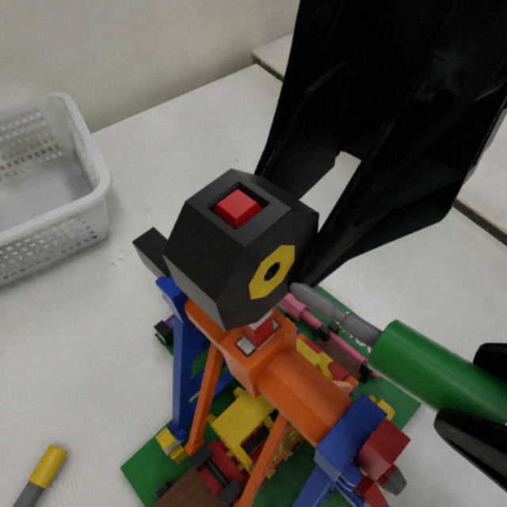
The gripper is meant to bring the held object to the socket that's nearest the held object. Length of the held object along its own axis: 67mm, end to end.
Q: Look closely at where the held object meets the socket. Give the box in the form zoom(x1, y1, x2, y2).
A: zoom(240, 230, 370, 360)
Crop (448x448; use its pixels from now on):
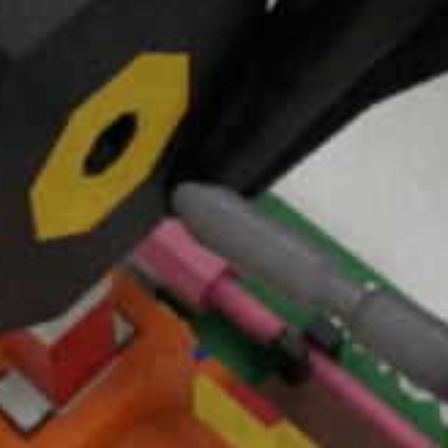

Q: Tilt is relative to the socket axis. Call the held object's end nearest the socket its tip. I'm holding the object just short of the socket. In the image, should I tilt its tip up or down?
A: Up

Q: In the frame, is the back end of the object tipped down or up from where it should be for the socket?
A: up

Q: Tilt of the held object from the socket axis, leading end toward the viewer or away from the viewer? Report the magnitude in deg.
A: 4° away
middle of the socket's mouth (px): (112, 146)
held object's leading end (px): (177, 194)
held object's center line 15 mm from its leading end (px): (306, 275)
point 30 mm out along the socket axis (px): (355, 334)
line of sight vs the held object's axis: 66°
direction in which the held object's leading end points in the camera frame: [-0.73, -0.45, 0.51]
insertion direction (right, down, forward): [-0.70, -0.54, 0.46]
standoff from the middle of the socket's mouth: 9 mm
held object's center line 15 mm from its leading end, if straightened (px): (300, 289)
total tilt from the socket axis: 6°
